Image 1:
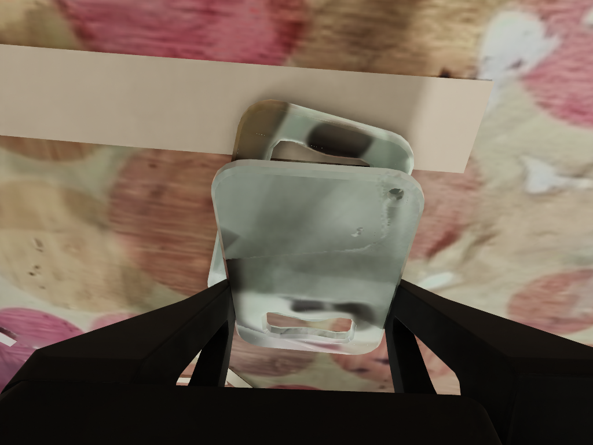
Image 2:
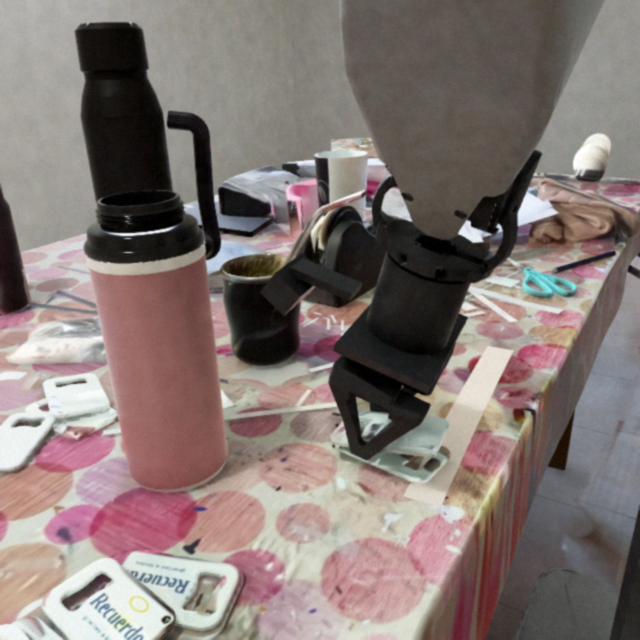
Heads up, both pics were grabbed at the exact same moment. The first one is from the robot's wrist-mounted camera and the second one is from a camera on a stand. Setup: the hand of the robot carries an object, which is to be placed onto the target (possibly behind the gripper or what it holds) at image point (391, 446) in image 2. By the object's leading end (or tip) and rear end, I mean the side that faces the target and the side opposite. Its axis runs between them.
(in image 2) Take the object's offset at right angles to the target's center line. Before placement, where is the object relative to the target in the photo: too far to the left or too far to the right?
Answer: It's too far to the left.
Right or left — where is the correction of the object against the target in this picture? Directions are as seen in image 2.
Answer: Right
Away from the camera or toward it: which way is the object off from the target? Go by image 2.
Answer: toward
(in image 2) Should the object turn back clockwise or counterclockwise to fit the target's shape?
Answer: clockwise
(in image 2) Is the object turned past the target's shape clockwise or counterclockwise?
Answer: counterclockwise
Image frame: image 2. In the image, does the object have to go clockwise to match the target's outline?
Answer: Yes.
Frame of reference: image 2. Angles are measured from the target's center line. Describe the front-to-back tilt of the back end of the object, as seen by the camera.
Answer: Leaning away from the camera
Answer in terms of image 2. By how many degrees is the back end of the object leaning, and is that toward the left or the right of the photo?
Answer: 7.0°, toward the left.
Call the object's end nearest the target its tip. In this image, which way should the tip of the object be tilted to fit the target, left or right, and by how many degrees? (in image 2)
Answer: Left, 7.0 degrees
